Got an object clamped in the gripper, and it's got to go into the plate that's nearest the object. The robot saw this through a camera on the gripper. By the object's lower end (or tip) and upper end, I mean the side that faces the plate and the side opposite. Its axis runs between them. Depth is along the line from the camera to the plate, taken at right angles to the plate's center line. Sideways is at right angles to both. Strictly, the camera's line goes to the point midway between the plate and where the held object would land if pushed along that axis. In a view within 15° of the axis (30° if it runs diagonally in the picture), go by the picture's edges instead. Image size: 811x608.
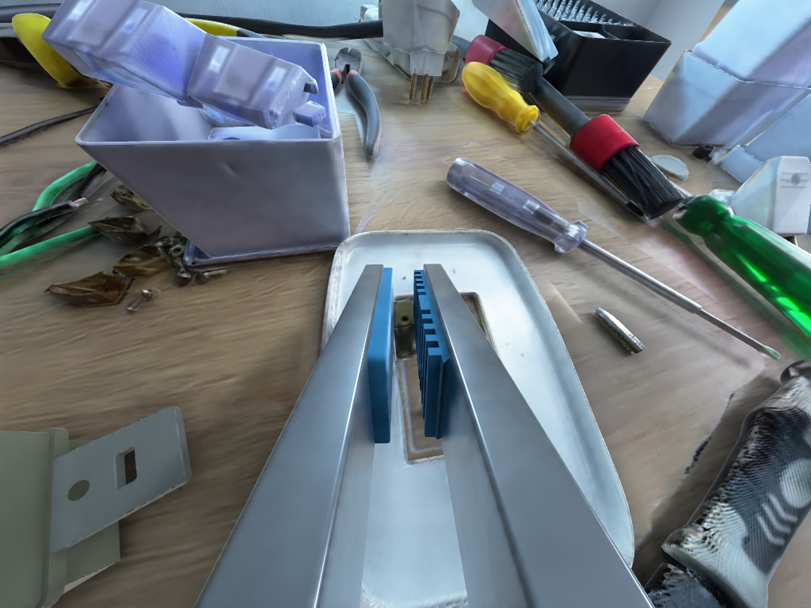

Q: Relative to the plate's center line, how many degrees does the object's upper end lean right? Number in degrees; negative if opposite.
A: 1
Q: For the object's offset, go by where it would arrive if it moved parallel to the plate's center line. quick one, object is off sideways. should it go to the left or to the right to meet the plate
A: to the right
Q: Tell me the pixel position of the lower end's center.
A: (403,333)
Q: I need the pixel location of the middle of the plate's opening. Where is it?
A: (453,357)
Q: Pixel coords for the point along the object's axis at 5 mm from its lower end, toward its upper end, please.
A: (404,328)
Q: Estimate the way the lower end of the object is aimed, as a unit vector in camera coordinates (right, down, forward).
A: [-0.10, 0.45, 0.89]
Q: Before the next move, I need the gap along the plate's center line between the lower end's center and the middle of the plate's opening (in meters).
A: 0.002 m
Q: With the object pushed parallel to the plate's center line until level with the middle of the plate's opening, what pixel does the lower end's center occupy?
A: (402,335)
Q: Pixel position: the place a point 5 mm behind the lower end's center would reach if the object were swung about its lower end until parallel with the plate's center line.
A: (404,328)
